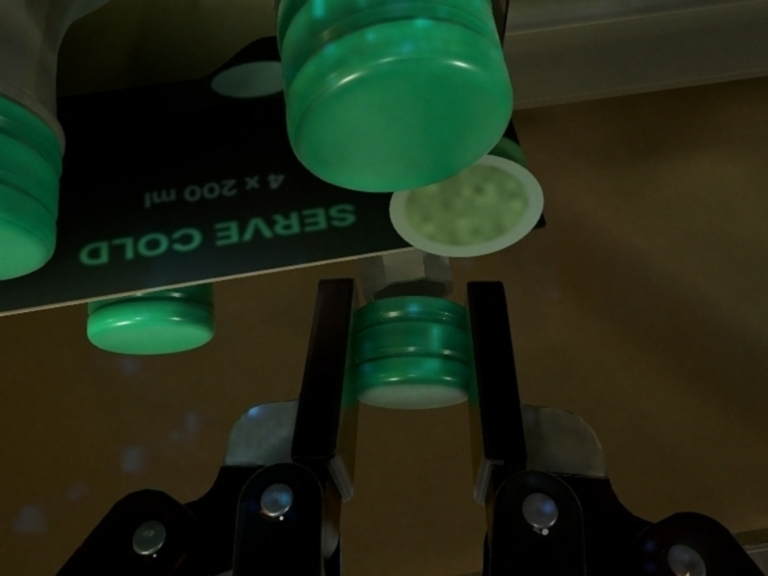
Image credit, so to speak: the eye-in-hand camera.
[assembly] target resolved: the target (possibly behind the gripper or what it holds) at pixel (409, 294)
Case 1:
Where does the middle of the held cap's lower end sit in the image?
[411, 317]
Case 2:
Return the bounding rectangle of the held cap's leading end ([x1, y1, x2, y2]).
[352, 294, 471, 337]
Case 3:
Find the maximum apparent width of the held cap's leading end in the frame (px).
119
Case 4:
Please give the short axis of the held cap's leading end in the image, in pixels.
43
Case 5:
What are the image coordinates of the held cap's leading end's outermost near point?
[408, 293]
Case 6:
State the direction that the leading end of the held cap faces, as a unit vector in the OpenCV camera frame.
[0.02, -0.91, 0.41]
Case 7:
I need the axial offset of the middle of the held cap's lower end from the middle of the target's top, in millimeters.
5.1
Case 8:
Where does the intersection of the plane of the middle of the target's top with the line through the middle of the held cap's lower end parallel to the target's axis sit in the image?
[407, 295]
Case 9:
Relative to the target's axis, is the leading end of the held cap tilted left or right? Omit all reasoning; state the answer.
right
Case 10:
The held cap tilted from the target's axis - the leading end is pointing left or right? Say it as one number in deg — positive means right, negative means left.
9
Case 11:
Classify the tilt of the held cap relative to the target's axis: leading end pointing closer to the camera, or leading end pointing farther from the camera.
farther
